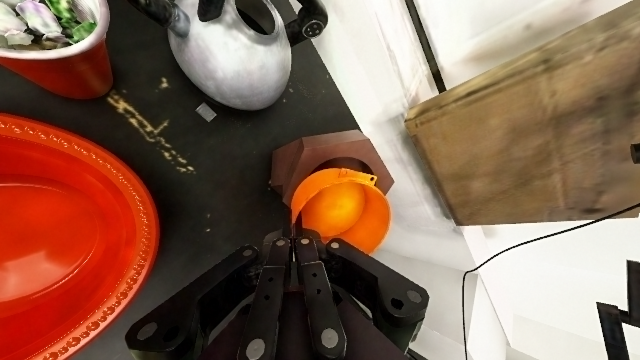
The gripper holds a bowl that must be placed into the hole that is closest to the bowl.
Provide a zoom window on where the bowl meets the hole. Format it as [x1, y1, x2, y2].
[230, 80, 410, 260]
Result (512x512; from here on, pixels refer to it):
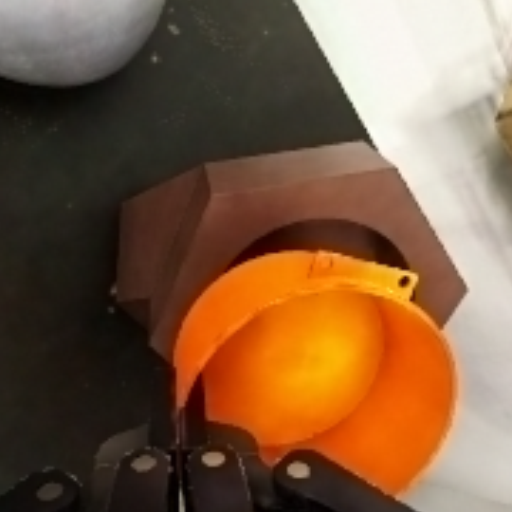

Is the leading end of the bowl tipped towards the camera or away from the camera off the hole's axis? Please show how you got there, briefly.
If it were straight, the bowl would be seen about 38° from end-on
It's seen about 32° from end-on
Its tail end leans 38 - 32 = 6° towards the camera, so its leading end points away from the camera
Answer: Away

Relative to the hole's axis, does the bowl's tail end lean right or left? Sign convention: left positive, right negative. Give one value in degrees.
-6

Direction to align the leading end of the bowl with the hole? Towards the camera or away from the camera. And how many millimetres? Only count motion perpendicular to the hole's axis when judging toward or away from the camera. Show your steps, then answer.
Leading end at [283, 354], hole at [313, 317]
Gap along the axis ≈ 26.6 mm
Pushed straight in, it lands at [270, 314]
Its miss has a component of 18.1 px towards the camera
Scale that way ≈ 2.03 px/mm
Offset = 18.1 / 2.03 = 8.9 mm
Answer: Away, 8.9 mm

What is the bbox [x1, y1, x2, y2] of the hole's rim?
[208, 218, 414, 399]

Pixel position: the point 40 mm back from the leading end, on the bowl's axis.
[319, 418]

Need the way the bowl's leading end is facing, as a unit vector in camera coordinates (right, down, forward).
[-0.21, -0.35, 0.91]

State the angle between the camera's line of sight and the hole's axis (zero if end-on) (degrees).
36°

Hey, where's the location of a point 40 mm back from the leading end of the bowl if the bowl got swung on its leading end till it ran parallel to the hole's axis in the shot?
[310, 434]
